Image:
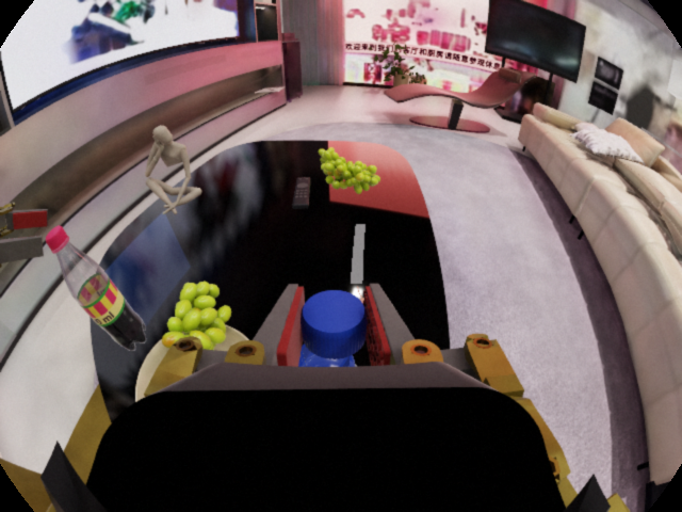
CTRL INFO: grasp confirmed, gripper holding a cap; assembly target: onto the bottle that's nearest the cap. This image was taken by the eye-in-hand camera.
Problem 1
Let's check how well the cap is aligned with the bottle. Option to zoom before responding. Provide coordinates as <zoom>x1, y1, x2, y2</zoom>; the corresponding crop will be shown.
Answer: <zoom>270, 270, 400, 400</zoom>
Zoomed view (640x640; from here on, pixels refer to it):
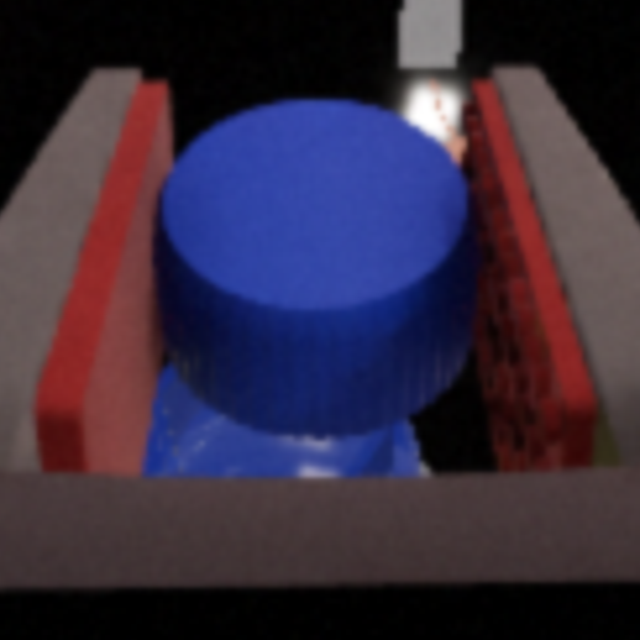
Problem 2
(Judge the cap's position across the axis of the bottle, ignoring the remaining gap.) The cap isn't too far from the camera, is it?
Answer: Yes, it is.
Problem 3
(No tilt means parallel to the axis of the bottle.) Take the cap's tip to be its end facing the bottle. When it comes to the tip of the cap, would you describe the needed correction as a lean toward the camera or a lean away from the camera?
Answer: Away
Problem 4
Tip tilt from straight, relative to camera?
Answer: 12° toward the camera.
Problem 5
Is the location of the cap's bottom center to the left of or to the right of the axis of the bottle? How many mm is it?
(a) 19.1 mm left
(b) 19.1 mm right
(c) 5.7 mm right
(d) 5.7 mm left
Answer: c
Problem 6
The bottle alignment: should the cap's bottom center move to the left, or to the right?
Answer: Left
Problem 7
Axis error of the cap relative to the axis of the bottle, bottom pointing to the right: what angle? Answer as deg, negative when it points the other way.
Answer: -1
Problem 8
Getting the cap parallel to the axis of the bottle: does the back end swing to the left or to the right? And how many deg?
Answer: Left, 1°
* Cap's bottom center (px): (318, 314)
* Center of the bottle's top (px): (268, 408)
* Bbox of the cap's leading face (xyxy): [161, 207, 475, 440]
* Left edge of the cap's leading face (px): (160, 324)
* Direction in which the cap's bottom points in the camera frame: [0.00, 0.84, 0.54]
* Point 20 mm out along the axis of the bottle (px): (255, 310)
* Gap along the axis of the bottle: 10.2 mm
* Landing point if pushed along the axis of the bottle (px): (321, 363)
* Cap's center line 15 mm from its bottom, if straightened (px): (313, 230)
